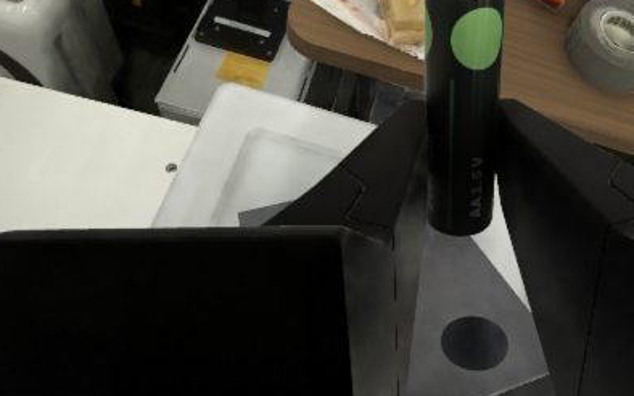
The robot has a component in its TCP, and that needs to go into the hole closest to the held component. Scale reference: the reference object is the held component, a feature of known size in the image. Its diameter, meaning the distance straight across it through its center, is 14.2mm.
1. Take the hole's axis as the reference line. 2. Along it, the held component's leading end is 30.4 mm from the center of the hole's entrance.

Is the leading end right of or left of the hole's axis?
left

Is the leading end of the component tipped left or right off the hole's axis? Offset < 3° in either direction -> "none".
none

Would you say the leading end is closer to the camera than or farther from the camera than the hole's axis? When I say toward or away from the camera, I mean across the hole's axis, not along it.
farther

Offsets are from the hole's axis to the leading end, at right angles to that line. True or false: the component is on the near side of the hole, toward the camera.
False
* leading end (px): [458, 217]
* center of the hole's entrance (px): [474, 341]
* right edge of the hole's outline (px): [508, 344]
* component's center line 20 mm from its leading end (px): [460, 131]
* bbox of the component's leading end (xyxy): [424, 197, 492, 239]
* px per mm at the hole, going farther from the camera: 3.6
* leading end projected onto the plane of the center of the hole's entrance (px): [455, 328]
